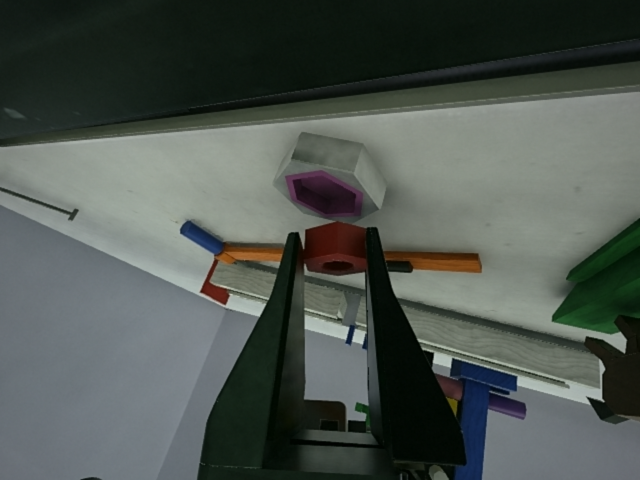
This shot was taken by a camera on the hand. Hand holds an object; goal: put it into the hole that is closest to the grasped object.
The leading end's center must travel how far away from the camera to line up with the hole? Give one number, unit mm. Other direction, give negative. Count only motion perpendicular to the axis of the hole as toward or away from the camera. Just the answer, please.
-3.8

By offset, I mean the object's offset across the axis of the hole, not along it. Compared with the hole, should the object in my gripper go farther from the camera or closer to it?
It should go closer to the camera.

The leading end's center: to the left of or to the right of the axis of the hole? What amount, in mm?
11.4 mm right

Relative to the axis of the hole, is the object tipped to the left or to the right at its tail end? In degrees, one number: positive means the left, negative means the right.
-15
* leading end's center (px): (338, 236)
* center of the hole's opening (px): (324, 196)
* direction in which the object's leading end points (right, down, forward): [0.03, -0.93, 0.38]

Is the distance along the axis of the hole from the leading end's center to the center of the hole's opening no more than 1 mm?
no
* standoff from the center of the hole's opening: 14.9 mm
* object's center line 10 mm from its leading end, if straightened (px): (332, 256)
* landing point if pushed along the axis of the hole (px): (346, 208)
